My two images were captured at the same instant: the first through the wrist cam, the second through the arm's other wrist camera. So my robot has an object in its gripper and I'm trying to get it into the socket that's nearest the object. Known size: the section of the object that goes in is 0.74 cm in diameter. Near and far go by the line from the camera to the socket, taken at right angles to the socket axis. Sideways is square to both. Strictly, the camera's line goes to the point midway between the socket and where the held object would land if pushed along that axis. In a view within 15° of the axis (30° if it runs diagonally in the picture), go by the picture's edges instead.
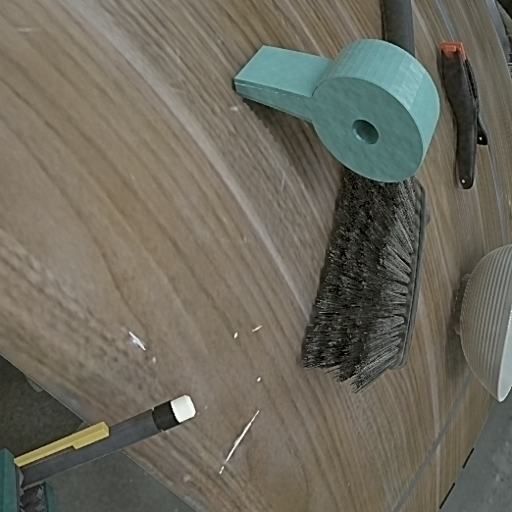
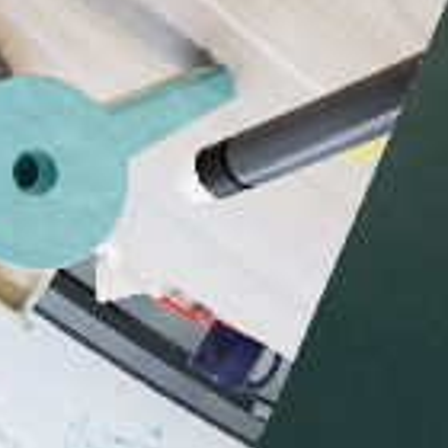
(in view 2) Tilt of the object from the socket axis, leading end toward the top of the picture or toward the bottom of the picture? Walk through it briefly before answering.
Leading end at (190, 182)
30 mm back along its center line: (357, 113)
If it were straight, that would be at (279, 189)
The difference has a component of 81.6 px toward the top of the picture
At about 8.53 px/mm, that's 81.6 / 8.53 = 9.6 mm
Its rear end leans asin(9.6 / 30) = 19° that way, so its leading end points toward the bottom of the picture
=> Down
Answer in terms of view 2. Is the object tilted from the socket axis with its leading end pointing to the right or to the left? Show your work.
Leading end at (190, 182)
30 mm back along its center line: (357, 113)
If it were straight, that would be at (279, 189)
The difference has a component of 90.7 px to the right
At about 7.83 px/mm, that's 90.7 / 7.83 = 11.6 mm
Its rear end leans asin(11.6 / 30) = 23° that way, so its leading end points to the left
=> Left
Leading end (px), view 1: (192, 404)
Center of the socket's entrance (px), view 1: (365, 132)
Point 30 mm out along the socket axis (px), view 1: (336, 183)
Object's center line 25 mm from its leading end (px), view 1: (112, 439)
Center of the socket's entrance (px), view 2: (35, 172)
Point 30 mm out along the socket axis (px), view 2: (63, 177)
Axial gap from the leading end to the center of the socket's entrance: 116.9 mm
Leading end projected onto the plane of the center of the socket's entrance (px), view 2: (25, 164)
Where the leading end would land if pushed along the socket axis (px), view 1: (367, 138)
